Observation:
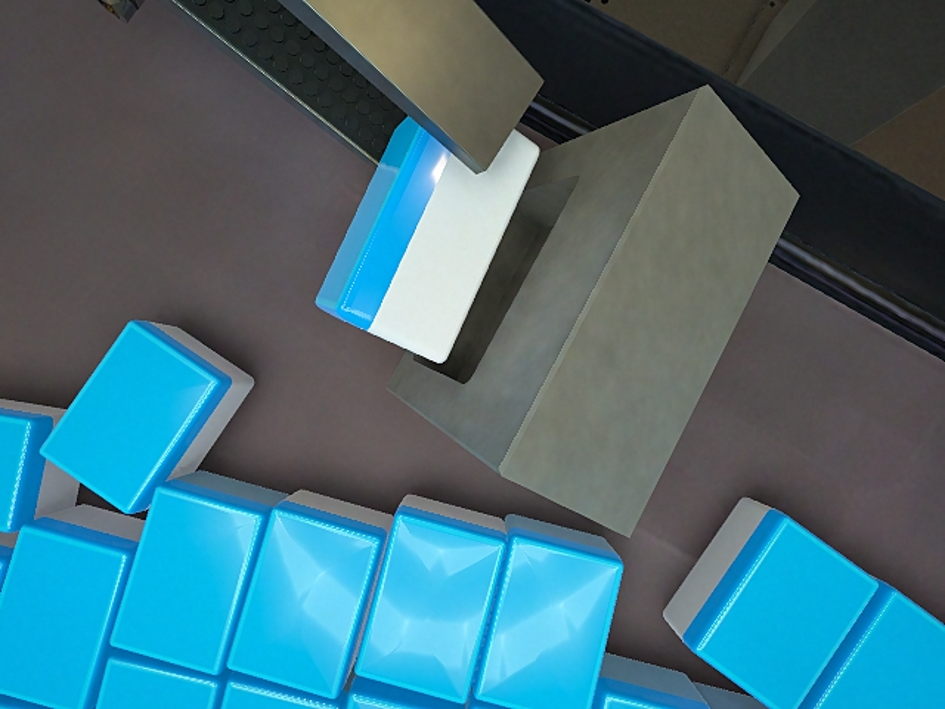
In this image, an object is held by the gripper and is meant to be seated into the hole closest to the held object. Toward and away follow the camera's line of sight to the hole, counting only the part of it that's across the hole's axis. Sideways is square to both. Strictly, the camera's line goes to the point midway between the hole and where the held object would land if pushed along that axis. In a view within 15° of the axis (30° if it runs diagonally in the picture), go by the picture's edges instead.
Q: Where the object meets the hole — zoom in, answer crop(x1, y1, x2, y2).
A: crop(250, 20, 680, 450)
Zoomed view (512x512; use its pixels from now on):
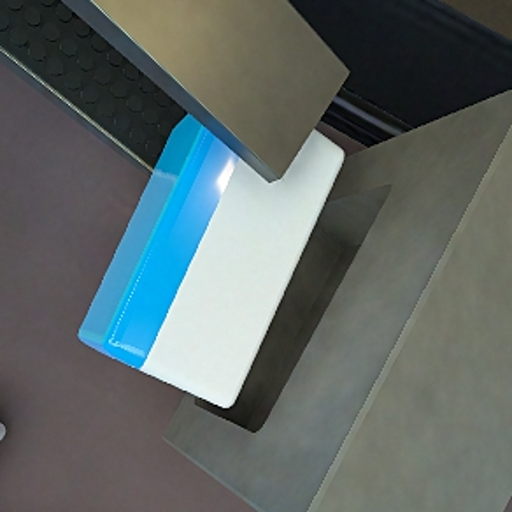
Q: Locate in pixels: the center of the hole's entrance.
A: [281, 305]
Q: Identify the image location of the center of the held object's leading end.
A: [252, 283]
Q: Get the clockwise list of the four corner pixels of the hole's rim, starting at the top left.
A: [299, 210], [395, 181], [258, 435], [191, 403]
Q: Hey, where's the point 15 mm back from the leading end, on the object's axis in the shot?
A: [189, 246]
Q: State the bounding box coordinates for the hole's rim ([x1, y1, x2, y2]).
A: [191, 181, 395, 435]
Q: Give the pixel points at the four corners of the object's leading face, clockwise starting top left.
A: [268, 186], [350, 149], [232, 412], [176, 386]
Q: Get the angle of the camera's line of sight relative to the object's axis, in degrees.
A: 71
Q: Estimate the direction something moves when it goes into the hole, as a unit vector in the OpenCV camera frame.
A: [0.77, 0.47, 0.43]
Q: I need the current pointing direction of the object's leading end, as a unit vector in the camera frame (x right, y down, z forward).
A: [0.82, 0.39, 0.42]
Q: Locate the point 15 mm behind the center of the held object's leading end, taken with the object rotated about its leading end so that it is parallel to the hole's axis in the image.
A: [192, 240]
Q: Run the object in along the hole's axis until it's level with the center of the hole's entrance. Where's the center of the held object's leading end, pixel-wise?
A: [280, 302]
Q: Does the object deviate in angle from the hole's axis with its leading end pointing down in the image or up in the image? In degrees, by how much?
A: 5 degrees up
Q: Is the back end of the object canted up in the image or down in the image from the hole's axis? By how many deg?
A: 5 degrees down
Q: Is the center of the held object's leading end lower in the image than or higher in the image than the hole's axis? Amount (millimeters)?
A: 0.4 mm higher
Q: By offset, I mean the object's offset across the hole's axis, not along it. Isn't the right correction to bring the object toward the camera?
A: Yes
